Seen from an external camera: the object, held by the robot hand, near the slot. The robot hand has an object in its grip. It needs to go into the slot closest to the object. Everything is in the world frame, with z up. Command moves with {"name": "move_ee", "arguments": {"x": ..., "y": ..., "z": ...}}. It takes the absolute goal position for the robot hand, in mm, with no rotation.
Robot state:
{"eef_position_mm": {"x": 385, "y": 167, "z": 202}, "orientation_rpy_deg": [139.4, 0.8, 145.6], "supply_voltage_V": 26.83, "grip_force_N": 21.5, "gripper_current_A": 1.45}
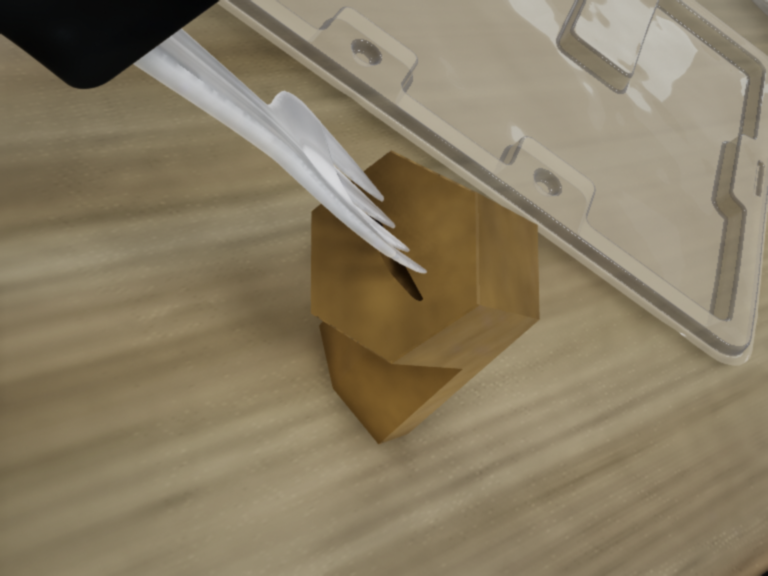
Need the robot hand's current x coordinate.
385

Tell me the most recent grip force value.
21.5 N
